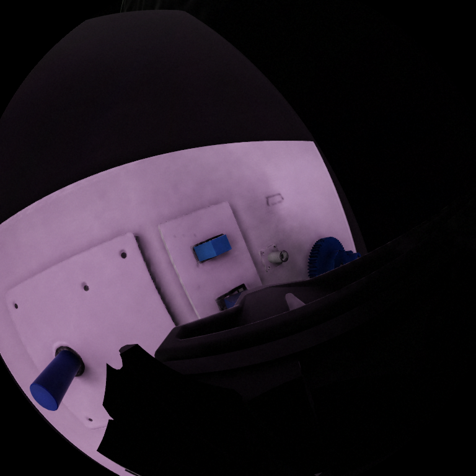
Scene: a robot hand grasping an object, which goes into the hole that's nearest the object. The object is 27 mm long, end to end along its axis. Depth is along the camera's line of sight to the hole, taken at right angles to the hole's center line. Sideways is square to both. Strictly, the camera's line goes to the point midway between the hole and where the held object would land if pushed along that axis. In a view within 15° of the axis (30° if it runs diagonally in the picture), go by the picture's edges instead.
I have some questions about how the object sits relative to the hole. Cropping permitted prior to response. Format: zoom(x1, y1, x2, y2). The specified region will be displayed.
zoom(180, 260, 280, 360)
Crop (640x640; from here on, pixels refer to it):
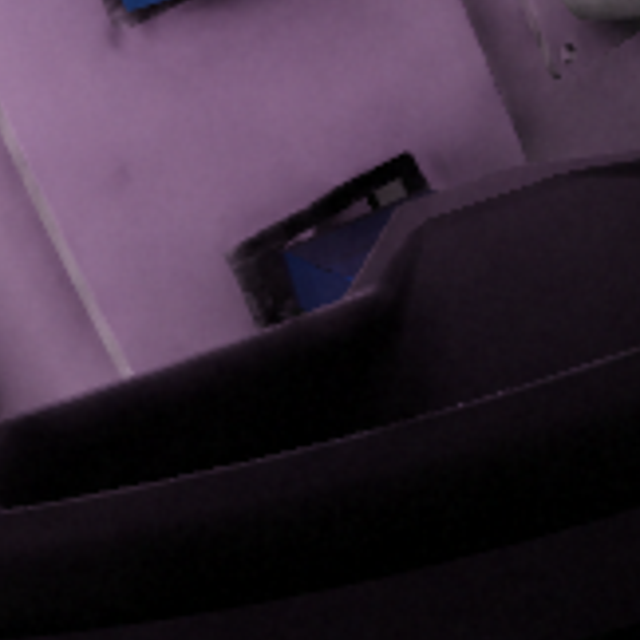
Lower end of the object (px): (364, 259)
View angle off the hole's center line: 28 degrees
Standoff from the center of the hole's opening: 3.0 mm
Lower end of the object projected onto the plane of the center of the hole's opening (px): (351, 254)
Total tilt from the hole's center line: 2 degrees
